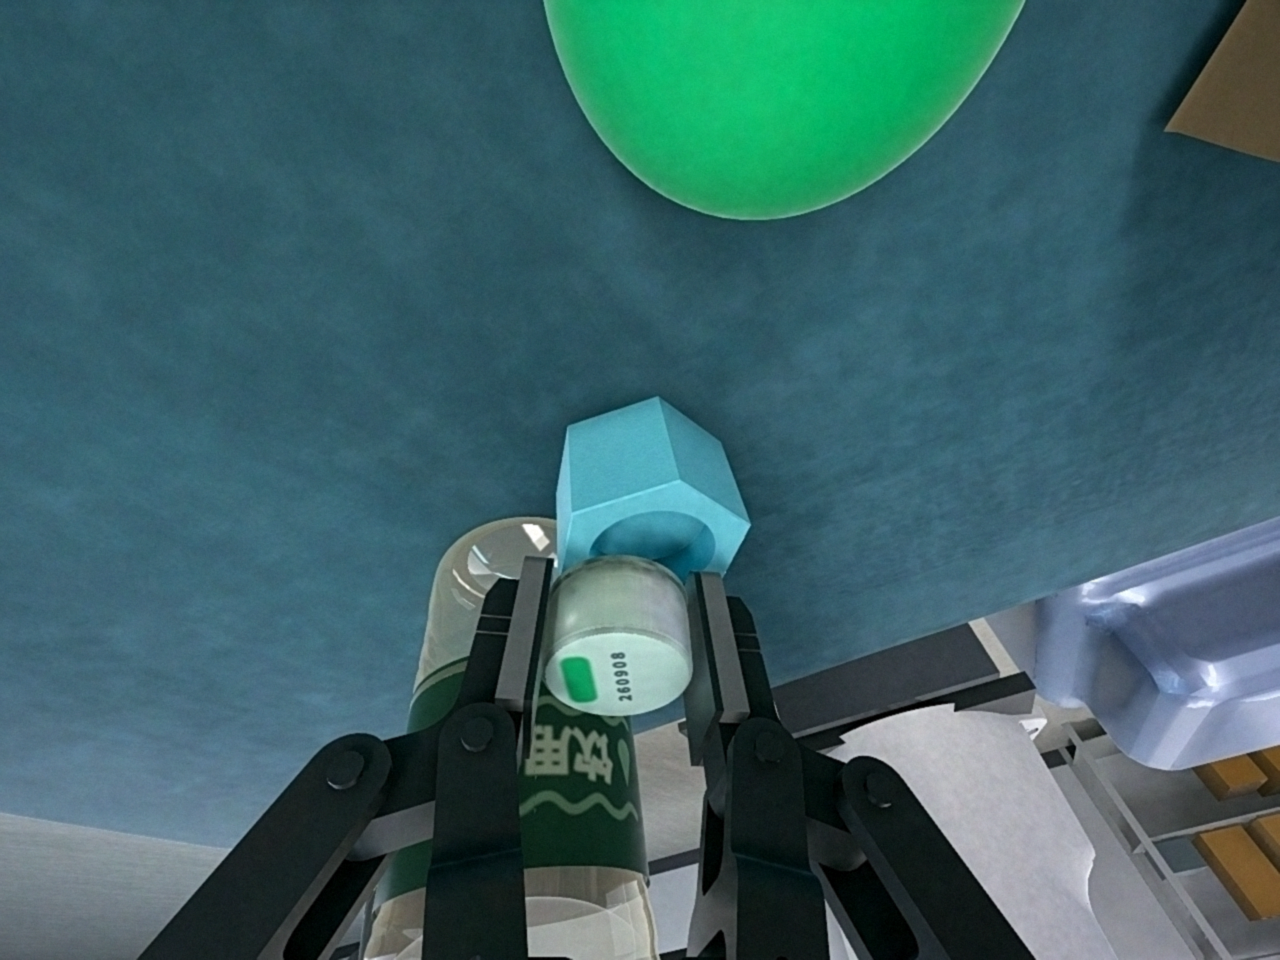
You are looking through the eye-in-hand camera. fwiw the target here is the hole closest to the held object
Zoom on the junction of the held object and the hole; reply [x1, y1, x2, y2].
[400, 420, 810, 830]
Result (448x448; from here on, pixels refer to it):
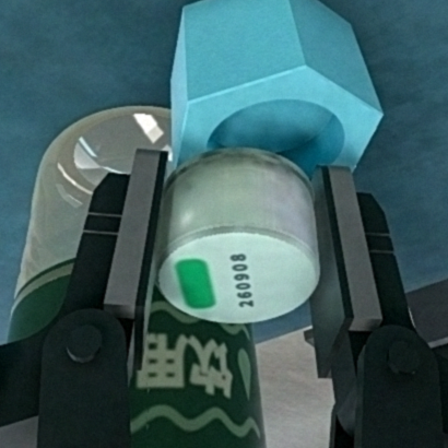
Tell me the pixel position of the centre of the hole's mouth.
(276, 147)
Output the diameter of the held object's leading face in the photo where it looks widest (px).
152
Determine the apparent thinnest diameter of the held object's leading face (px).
100
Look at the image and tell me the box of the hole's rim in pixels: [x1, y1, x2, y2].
[206, 99, 344, 188]
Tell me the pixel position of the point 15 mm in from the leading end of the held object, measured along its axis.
(237, 259)
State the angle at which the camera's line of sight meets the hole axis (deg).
52
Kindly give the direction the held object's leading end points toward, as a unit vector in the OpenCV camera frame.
[-0.02, -0.60, 0.80]
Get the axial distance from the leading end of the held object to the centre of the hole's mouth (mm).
18.8
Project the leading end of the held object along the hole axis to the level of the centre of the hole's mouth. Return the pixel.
(231, 135)
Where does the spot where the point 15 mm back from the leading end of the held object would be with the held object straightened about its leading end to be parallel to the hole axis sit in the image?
(245, 262)
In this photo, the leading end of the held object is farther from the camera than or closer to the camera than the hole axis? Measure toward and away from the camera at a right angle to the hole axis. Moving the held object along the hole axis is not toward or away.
closer
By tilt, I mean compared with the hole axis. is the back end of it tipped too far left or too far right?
left
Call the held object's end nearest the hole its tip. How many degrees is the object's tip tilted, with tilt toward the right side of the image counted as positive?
5°
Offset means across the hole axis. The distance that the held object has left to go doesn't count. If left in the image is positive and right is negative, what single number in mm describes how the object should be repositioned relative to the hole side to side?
-10.7 mm
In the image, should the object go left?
No
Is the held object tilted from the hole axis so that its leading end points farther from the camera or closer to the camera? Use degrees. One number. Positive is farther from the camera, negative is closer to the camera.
+7
